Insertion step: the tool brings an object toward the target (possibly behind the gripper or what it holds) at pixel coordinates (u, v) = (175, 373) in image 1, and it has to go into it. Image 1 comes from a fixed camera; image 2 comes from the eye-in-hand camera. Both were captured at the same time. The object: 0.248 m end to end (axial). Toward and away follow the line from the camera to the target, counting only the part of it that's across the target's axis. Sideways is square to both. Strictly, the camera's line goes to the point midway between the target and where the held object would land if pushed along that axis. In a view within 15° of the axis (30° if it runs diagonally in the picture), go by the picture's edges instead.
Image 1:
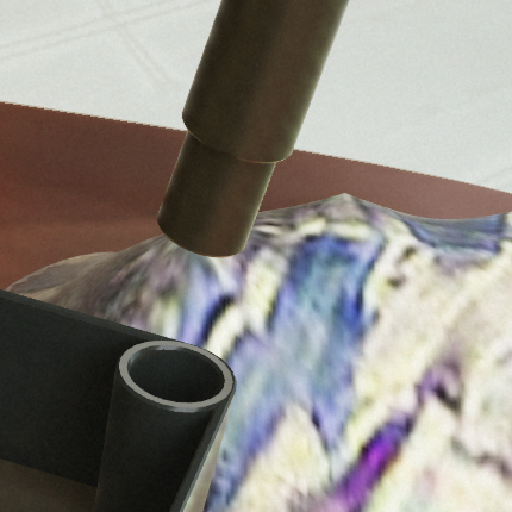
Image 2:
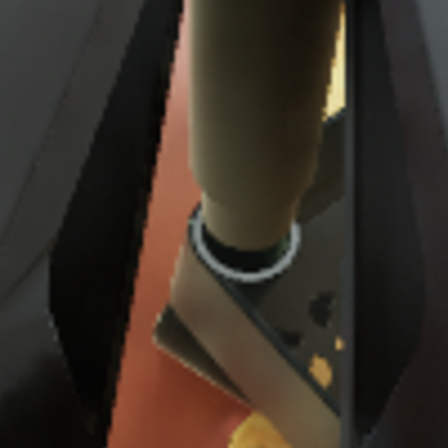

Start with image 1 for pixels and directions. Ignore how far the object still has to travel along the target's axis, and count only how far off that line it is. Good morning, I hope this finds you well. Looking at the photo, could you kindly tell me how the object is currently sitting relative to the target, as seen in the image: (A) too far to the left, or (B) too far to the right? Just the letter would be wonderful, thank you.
A

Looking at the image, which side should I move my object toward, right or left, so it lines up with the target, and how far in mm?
Right, 1 mm

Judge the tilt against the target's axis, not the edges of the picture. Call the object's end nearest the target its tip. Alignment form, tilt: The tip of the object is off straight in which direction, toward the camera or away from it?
The tip is off straight by 4.1° toward the camera.

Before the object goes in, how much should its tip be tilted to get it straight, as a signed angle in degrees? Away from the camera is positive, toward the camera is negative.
+4.1°

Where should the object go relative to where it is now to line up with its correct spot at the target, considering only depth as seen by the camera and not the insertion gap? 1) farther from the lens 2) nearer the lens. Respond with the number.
2

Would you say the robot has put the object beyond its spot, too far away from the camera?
Yes

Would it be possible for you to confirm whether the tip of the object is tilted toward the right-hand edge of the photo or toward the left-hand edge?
It is tilted toward the left-hand edge.

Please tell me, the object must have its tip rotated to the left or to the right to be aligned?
To the right.
